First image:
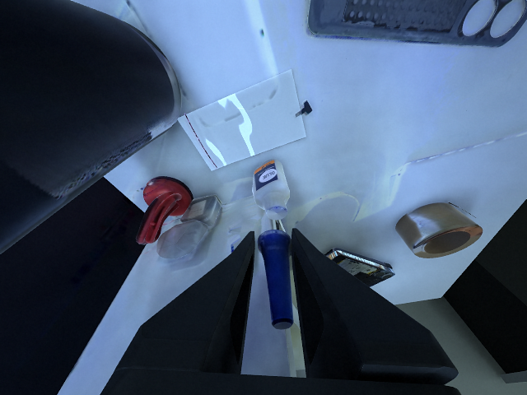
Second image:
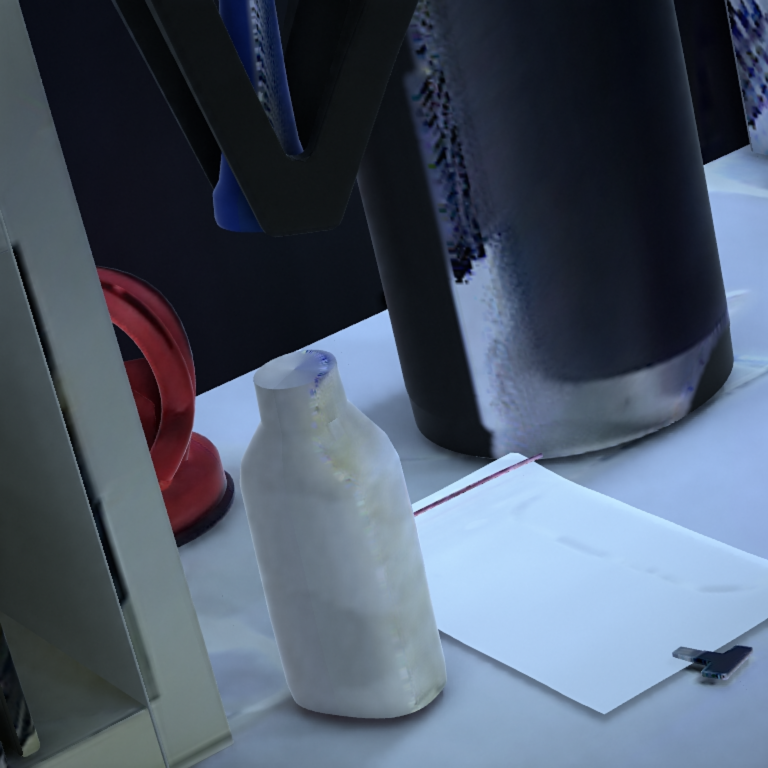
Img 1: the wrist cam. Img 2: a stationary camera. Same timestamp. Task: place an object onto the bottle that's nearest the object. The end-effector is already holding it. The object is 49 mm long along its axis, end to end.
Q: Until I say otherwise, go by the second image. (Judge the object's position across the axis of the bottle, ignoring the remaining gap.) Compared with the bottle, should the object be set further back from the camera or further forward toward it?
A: Further forward

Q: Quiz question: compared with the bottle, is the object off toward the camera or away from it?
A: Away from it

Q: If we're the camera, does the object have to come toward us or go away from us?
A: toward us

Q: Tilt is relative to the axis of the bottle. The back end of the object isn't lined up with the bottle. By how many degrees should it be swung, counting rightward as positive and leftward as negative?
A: -5.7°

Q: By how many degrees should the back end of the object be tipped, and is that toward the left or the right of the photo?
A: 5.7°, toward the left.

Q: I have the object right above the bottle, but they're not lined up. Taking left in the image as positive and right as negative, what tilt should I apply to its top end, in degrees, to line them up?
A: 5.7°

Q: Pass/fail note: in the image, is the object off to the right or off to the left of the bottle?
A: Off to the right

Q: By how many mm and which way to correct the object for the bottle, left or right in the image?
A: 3.1 mm left
